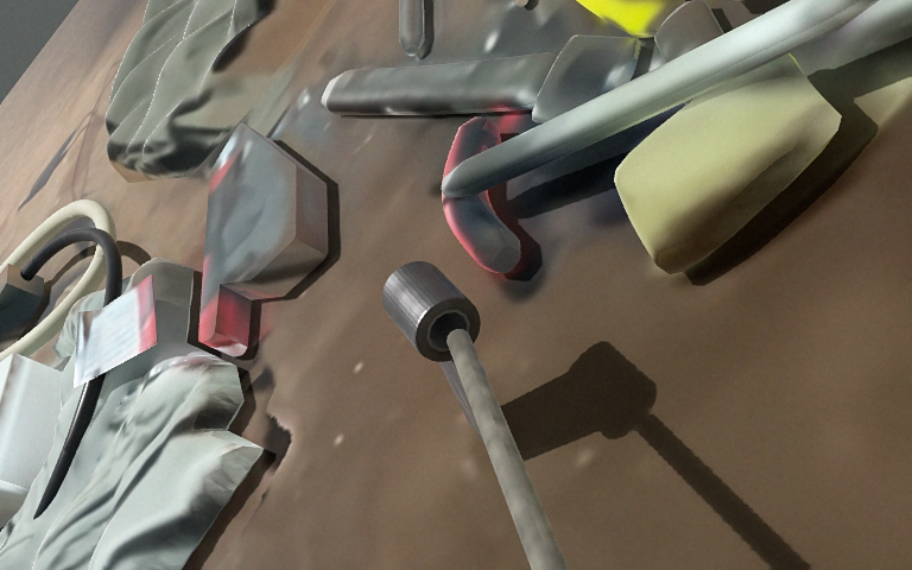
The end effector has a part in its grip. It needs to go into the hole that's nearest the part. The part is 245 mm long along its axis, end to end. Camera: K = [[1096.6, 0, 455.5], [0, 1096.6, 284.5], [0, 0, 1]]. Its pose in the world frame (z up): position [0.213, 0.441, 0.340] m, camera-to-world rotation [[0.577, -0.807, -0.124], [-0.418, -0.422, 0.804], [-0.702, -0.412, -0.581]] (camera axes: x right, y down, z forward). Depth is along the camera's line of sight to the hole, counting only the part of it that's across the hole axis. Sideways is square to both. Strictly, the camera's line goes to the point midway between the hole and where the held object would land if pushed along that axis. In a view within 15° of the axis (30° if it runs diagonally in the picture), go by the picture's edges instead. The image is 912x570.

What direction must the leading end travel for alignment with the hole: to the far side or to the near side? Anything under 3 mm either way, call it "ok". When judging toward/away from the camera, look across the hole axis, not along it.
ok

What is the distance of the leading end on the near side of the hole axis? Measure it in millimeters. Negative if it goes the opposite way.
0.0

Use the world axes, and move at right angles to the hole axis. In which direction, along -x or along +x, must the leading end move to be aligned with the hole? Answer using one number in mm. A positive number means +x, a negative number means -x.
-0.3

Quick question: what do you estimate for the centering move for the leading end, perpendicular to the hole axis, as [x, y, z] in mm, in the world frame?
[-0.3, 0.0, 0.1]

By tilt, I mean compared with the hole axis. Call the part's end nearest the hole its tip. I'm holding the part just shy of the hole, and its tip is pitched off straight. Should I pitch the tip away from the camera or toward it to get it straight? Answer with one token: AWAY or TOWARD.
TOWARD

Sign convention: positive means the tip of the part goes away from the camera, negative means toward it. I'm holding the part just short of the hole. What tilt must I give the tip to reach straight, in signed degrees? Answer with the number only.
-14

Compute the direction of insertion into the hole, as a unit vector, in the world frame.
[0.00, 1.00, 0.00]

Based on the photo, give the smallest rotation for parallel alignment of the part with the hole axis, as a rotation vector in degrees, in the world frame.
[16, 0, 5]
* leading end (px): (458, 339)
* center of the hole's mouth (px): (448, 330)
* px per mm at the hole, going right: 4.6
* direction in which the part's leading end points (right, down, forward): [-0.16, -0.36, 0.92]
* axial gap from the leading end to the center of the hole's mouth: 4.7 mm
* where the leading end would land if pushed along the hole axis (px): (449, 329)
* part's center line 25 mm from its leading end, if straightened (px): (512, 398)
